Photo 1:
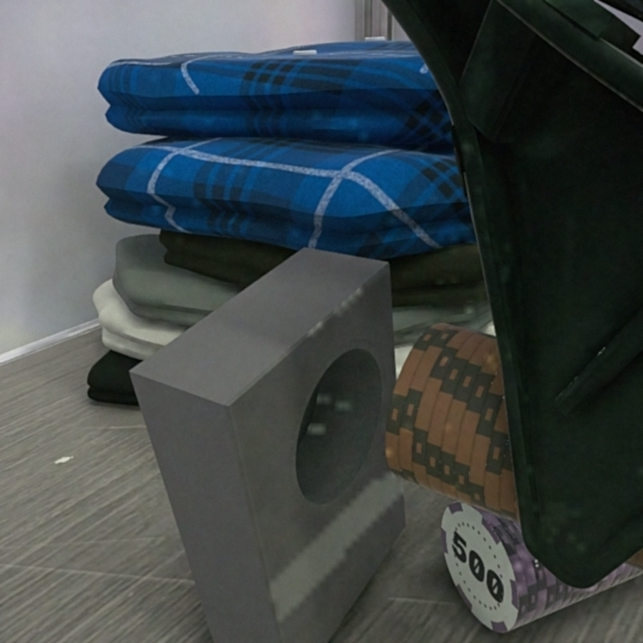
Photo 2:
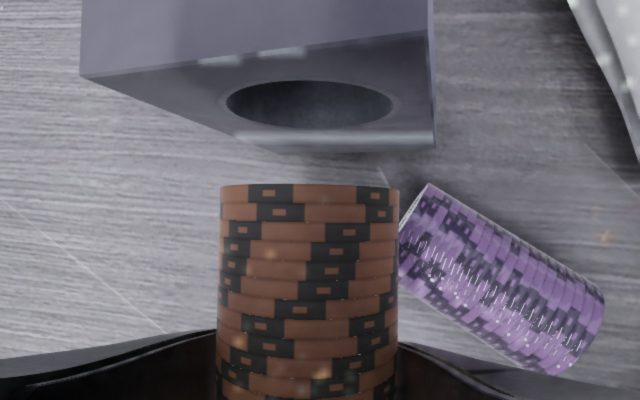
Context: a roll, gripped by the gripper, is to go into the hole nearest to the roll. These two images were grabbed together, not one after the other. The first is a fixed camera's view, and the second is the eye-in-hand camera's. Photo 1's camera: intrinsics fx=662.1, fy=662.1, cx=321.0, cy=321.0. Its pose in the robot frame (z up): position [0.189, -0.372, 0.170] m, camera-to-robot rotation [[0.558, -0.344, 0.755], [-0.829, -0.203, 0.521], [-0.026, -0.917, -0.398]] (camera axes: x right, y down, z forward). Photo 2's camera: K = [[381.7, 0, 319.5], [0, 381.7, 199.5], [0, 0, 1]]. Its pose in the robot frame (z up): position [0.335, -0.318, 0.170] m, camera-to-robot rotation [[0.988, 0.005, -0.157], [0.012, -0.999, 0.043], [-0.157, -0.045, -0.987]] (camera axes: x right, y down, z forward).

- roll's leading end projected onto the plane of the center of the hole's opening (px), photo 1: [347, 378]
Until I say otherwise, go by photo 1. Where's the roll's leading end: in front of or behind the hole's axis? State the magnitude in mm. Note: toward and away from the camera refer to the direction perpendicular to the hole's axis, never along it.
in front, 5.3 mm
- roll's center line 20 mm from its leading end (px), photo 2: [308, 279]
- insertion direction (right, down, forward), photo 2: [0.01, -1.00, 0.04]
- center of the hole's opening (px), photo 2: [310, 109]
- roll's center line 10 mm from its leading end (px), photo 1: [462, 412]
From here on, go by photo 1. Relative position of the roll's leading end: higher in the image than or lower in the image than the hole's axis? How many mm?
higher, 12.5 mm
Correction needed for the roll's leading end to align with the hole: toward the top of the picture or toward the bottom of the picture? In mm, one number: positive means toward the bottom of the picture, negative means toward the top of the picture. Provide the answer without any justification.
+12.5
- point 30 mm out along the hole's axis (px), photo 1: [446, 461]
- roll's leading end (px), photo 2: [310, 189]
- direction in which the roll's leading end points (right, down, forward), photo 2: [0.02, -1.00, 0.03]
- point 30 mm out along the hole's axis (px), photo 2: [308, 224]
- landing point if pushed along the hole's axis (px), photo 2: [311, 92]
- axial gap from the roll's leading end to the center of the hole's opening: 22.0 mm
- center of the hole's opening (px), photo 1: [342, 426]
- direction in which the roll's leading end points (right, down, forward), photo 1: [-0.82, -0.22, 0.52]
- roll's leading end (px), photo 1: [424, 400]
